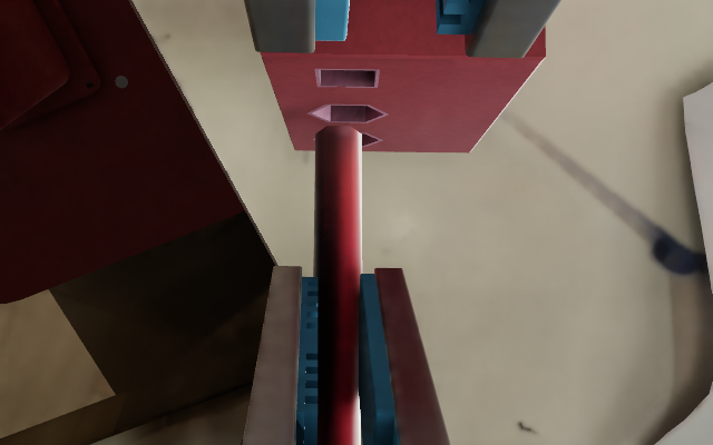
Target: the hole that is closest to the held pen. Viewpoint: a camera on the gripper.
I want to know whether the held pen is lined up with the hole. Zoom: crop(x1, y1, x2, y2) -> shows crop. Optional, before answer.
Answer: crop(230, 90, 470, 330)
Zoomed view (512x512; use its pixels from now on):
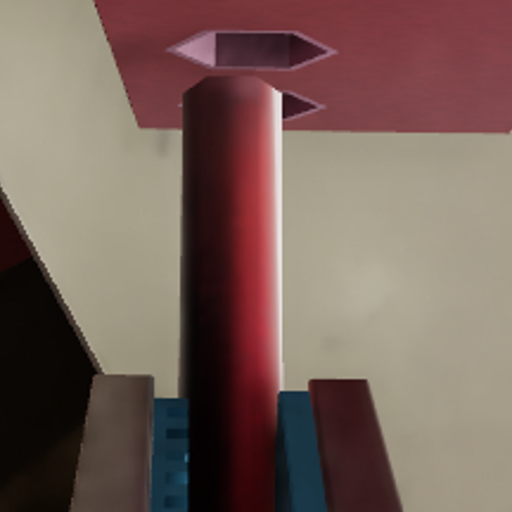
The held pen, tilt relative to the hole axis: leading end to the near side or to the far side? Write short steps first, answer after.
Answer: If it were straight, the held pen would be seen about 77° from end-on
It's seen about 67° from end-on
Its tail end leans 77 - 67 = 10° to the near side, so its leading end points to the far side
Answer: far side
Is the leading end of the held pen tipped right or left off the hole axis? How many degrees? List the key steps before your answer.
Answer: Leading end at (232, 76)
30 mm back along its center line: (231, 352)
If it were straight, that would be at (227, 359)
The difference has a component of 3.3 px right
At about 9.78 px/mm, that's 3.3 / 9.78 = 0.3 mm
Its tail end leans asin(0.3 / 30) = 1° that way, so its leading end points left
Answer: left, 1°
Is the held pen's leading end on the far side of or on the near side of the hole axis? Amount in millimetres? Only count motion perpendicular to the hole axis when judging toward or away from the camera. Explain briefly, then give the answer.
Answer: Leading end at (232, 76), hole at (251, 51)
Gap along the axis ≈ 2.8 mm
Pushed straight in, it lands at (232, 50)
Its miss has a component of 0.3 px to the near side
Scale that way ≈ 2.31 px/mm
Offset = 0.3 / 2.31 = 0.1 mm
Answer: near side, 0.1 mm
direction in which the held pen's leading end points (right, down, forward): [0.00, -0.96, 0.28]
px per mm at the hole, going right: 9.4
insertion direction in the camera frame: [0.01, -0.99, 0.11]
